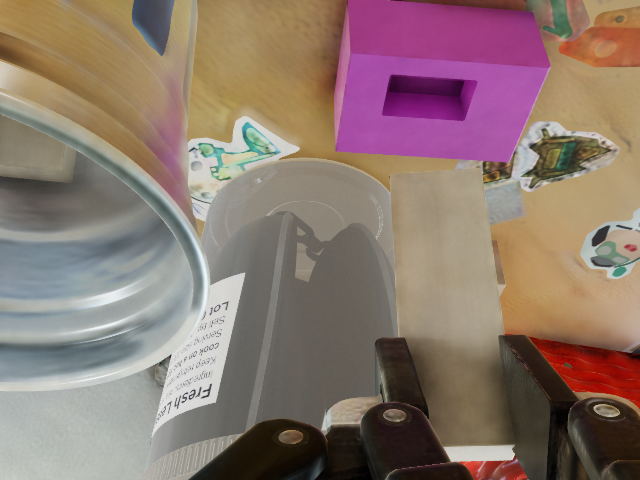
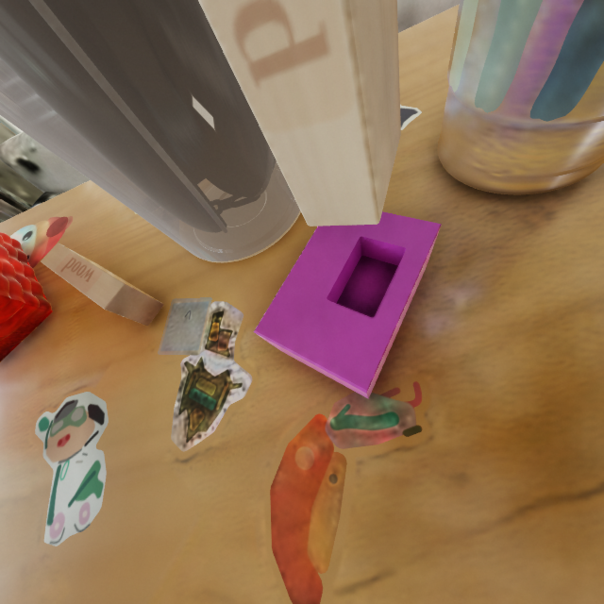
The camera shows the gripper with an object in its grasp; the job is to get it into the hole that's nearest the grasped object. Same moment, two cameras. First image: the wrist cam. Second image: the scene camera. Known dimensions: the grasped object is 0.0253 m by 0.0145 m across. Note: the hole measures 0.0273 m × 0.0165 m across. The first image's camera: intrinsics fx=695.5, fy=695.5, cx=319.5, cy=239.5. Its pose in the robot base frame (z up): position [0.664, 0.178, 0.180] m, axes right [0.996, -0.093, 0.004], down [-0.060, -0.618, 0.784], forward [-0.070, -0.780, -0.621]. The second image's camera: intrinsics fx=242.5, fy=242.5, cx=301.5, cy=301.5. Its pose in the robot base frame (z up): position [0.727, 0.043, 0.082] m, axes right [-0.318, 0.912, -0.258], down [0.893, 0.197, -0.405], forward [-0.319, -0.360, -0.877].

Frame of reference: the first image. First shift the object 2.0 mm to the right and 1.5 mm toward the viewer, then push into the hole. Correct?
No. Tilt the object's back end 2 degrees to the right and 7 degrees toward the viewer, pivoting on its leading end. Turn it 12 degrees clockwise, as seen from its back end. Then make that move, and slide it straight in.

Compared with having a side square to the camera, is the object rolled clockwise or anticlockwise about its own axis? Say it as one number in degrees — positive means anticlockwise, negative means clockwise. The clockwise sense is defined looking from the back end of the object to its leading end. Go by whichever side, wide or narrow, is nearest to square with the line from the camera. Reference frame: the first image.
-4

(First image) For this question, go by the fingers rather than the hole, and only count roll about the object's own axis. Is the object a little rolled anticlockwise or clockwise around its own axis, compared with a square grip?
anticlockwise
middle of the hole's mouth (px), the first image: (428, 98)
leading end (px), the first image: (434, 185)
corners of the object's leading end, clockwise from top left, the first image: (389, 172), (481, 166), (477, 196), (391, 202)
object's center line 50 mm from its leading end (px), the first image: (450, 349)
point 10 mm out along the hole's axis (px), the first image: (431, 119)
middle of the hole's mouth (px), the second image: (366, 273)
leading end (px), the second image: (355, 180)
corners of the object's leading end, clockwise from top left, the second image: (337, 146), (401, 134), (379, 226), (307, 227)
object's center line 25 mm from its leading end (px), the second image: (319, 11)
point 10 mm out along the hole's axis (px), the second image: (365, 256)
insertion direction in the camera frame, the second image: [0.26, 0.41, 0.88]
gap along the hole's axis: 35.3 mm
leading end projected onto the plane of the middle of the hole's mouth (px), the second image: (362, 268)
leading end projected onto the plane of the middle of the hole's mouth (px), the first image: (422, 103)

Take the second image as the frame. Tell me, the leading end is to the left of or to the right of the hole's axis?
left

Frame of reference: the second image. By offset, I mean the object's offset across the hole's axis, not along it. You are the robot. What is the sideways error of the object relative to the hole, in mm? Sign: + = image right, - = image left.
-1.2 mm

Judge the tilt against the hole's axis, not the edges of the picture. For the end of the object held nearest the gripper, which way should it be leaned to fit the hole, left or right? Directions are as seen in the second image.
right

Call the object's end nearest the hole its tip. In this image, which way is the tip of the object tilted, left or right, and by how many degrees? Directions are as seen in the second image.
Right, 7 degrees

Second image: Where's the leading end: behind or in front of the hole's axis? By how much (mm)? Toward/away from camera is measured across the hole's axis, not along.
behind, 2.2 mm

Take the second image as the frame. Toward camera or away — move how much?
2.2 mm toward the camera.
